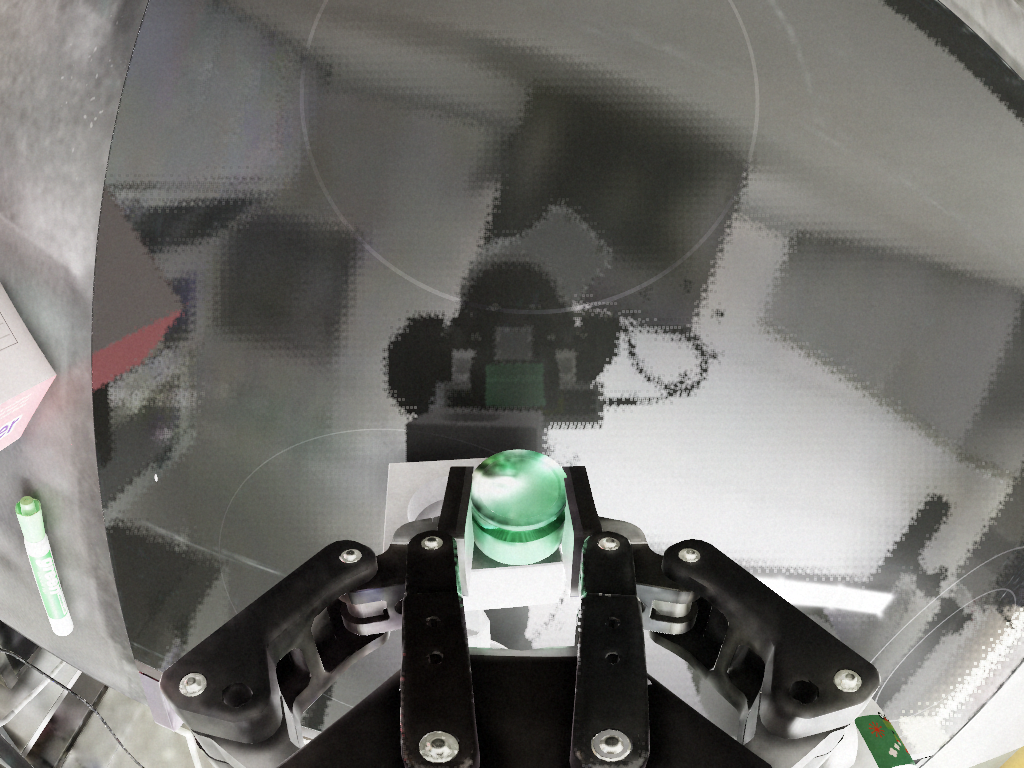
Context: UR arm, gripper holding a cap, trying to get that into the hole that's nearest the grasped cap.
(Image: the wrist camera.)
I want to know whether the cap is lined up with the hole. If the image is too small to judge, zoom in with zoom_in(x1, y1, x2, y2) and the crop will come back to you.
zoom_in(280, 370, 670, 760)
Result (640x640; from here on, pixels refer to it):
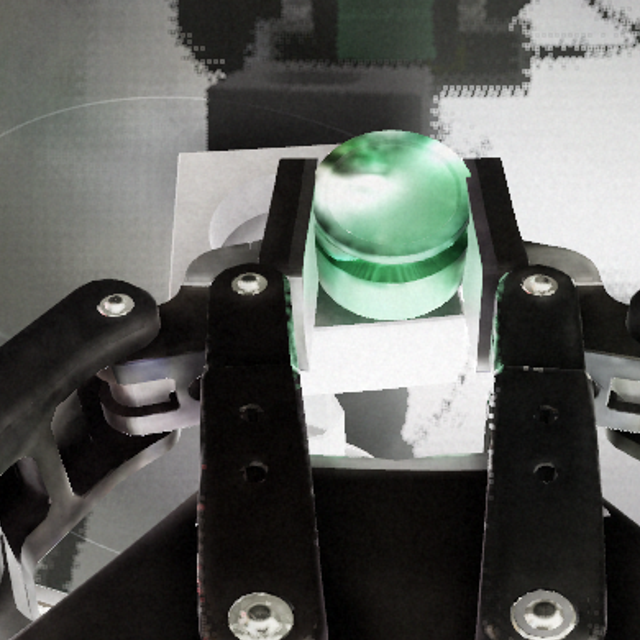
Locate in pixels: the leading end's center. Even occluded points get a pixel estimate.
(390, 254)
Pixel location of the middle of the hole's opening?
(285, 227)
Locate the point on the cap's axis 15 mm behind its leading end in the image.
(390, 206)
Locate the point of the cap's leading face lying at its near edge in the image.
(396, 321)
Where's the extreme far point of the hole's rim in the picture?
(286, 173)
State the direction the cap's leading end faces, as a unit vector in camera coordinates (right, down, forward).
[0.01, 0.77, 0.63]
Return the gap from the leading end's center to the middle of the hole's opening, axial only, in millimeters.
4.5 mm
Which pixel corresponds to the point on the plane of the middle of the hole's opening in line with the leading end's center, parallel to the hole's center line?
(390, 268)
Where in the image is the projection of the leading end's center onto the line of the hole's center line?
(283, 213)
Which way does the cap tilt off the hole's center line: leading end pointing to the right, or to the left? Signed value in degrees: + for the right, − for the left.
+1
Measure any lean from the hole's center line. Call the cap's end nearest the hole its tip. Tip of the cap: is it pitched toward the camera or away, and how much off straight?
Away, 3°
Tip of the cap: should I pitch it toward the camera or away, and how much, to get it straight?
Toward, 3°
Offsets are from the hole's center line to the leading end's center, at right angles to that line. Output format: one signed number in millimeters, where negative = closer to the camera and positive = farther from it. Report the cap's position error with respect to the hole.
-11.5
